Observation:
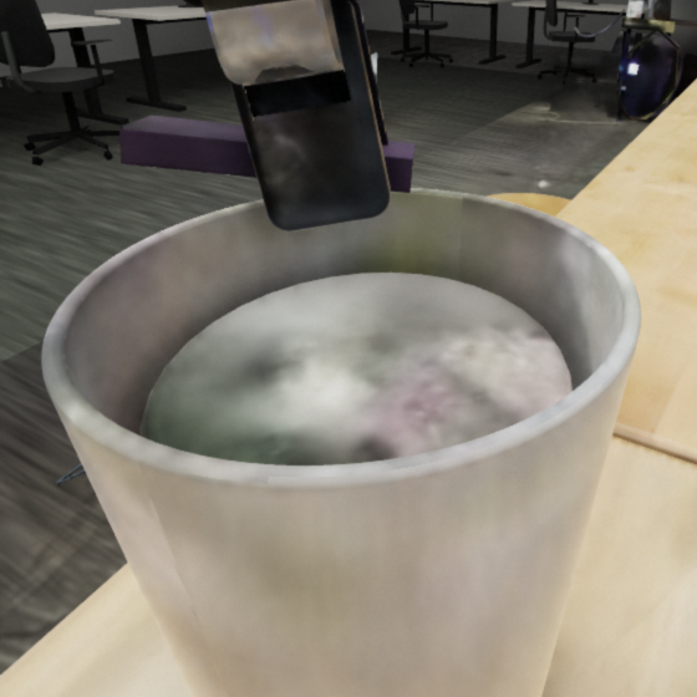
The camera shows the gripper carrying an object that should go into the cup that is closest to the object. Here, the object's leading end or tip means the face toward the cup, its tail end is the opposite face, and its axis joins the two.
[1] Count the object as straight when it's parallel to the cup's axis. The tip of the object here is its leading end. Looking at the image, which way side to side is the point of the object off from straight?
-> Left

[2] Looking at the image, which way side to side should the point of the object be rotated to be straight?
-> Right

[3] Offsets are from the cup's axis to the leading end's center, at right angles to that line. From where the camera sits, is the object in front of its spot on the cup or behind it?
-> behind

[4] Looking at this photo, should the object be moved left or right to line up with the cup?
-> It should be moved right.

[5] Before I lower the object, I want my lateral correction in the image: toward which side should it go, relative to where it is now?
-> The right.

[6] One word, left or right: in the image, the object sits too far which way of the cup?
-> left

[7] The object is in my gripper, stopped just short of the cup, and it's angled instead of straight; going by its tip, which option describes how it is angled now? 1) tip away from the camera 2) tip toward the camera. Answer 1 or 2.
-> 2

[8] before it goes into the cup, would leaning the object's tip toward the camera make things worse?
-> yes
